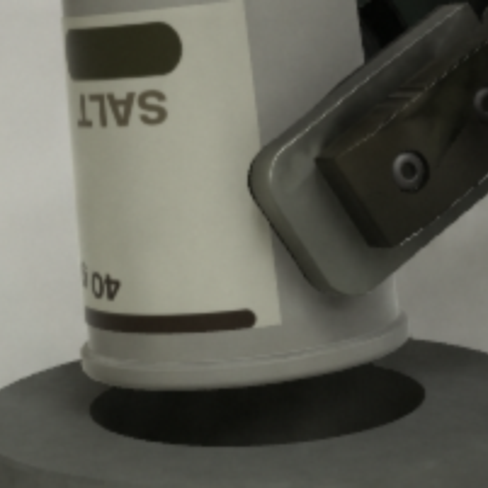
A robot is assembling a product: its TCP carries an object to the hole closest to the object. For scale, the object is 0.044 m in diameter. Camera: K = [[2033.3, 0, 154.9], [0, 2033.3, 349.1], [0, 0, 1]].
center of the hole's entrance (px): (256, 399)
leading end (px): (245, 355)
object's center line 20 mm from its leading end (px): (231, 207)
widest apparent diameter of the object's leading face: 328 px
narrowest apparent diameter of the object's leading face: 63 px
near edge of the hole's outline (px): (259, 446)
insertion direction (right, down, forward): [0.06, 0.97, 0.23]
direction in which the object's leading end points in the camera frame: [0.11, 0.98, 0.18]
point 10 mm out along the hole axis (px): (252, 326)
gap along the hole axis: 6.2 mm
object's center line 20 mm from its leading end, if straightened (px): (237, 207)
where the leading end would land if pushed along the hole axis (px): (248, 399)
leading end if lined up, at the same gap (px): (254, 354)
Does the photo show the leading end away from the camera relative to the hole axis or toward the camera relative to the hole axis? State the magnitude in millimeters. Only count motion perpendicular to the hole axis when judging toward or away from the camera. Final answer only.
0.1 mm away
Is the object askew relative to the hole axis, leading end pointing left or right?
right
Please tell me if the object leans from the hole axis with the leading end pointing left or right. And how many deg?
2.5° right
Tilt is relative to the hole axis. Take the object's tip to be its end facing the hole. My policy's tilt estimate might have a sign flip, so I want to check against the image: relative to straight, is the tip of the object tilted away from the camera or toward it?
The tip is tilted toward the camera.
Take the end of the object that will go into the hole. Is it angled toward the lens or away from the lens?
Toward the lens
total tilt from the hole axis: 3.7°
